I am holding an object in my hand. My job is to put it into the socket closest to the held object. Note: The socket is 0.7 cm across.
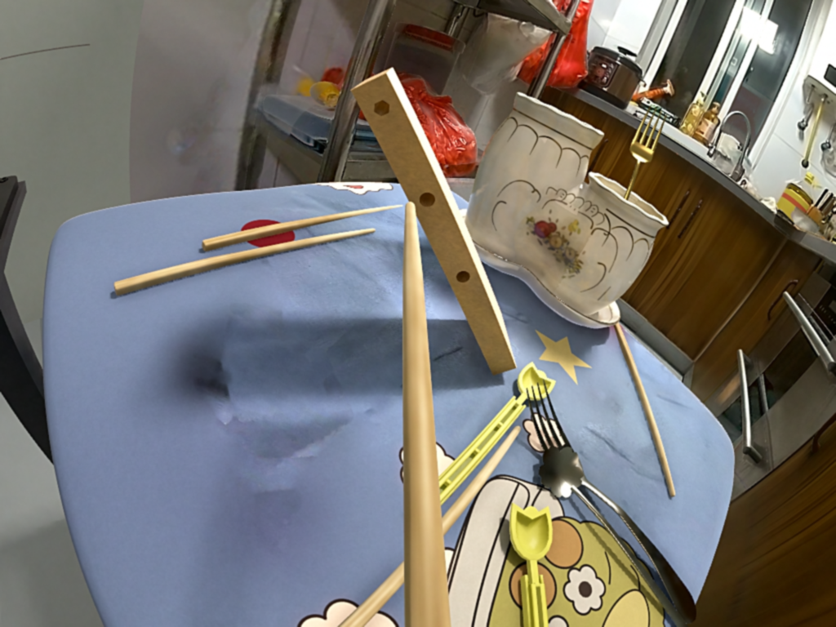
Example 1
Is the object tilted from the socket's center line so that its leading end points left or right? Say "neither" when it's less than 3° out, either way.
neither

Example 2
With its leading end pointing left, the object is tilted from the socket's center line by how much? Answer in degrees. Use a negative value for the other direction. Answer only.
1

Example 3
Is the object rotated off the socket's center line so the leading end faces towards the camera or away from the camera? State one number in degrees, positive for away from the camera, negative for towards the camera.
-1

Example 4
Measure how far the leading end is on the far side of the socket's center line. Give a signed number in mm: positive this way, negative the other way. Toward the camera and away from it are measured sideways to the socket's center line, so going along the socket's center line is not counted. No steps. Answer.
-4.7

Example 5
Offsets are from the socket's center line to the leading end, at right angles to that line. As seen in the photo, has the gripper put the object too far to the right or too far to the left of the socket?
It has put it too far to the left.

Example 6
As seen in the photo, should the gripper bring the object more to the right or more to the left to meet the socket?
It should bring it more to the right.
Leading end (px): (410, 205)
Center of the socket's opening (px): (427, 199)
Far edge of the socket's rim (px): (427, 206)
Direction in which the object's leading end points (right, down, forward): [-0.03, -0.64, 0.77]
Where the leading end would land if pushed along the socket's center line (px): (409, 191)
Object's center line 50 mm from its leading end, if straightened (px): (410, 271)
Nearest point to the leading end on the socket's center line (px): (428, 214)
